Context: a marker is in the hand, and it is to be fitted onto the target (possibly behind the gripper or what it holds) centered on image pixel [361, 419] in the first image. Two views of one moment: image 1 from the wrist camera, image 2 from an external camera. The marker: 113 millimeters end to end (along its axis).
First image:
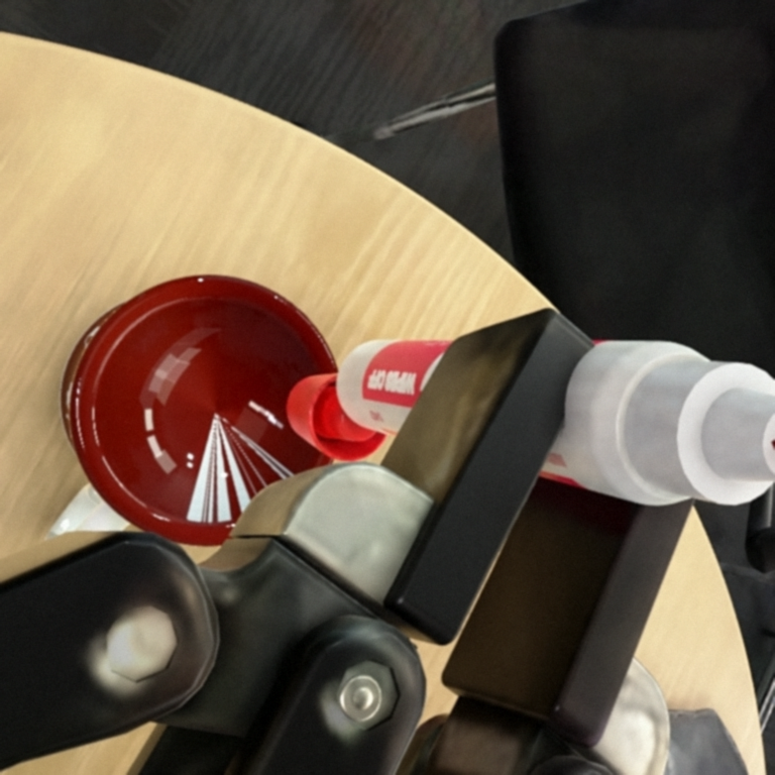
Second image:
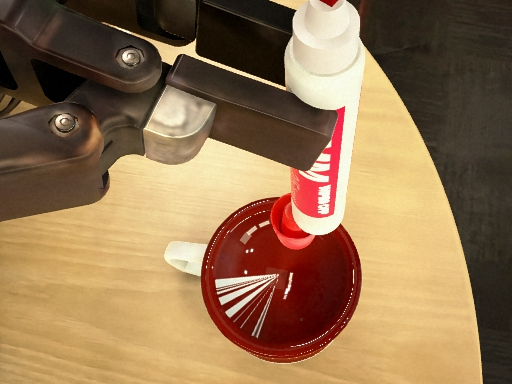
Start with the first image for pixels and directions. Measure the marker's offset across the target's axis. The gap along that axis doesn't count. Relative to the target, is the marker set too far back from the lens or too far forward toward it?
Too far back from the lens, 2 mm.
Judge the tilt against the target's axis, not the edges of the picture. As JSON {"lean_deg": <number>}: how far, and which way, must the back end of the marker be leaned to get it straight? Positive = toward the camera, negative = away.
{"lean_deg": -4}
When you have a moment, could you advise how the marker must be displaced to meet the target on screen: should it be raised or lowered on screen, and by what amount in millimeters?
Lowered, 7 mm
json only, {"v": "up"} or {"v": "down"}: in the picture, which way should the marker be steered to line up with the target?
{"v": "down"}
